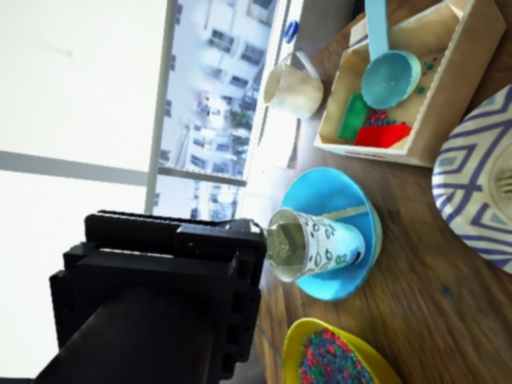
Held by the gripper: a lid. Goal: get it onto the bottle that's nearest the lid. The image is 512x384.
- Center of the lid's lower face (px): (254, 242)
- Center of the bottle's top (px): (261, 243)
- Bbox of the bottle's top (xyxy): [254, 227, 269, 261]
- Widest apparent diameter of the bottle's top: 34 px
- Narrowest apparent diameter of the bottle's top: 15 px
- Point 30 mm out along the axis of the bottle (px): (236, 243)
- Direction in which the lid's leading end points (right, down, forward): [0.83, 0.01, 0.56]
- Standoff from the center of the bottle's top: 15.9 mm
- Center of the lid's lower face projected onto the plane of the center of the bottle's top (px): (267, 242)

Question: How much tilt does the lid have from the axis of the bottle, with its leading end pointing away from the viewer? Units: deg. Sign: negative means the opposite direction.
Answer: 7

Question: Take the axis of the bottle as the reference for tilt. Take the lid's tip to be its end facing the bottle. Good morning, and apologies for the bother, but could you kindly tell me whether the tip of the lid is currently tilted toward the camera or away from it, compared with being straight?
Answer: Away

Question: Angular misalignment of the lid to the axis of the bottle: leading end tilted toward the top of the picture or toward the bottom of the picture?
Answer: Up

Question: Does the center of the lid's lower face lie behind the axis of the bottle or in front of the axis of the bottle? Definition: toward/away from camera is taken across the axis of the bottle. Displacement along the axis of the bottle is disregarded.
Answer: In front
